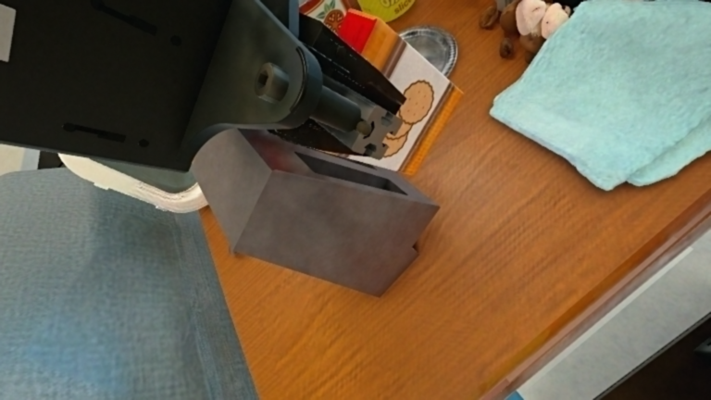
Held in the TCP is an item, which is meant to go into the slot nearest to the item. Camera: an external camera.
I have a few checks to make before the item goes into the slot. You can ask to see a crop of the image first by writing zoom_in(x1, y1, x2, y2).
zoom_in(180, 30, 450, 300)
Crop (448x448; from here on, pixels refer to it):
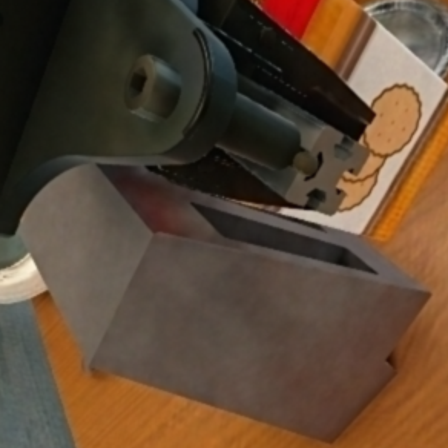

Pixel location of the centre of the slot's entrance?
(298, 243)

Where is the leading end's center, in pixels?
(304, 211)

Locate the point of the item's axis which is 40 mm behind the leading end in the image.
(376, 76)

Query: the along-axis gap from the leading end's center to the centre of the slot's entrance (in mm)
10.0 mm

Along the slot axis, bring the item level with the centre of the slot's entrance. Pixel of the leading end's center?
(286, 240)

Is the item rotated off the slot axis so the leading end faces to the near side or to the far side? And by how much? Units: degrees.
far side, 1 degree

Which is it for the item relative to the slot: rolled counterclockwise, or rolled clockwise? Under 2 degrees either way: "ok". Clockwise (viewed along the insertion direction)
ok

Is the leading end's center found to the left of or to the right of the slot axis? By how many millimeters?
left, 3.4 mm

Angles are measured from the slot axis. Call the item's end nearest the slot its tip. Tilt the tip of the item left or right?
Left

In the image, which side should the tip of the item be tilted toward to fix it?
Left

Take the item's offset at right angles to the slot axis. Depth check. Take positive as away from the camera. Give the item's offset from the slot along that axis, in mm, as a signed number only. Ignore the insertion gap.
-4.7

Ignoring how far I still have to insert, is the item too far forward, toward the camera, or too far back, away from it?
It's too far forward.
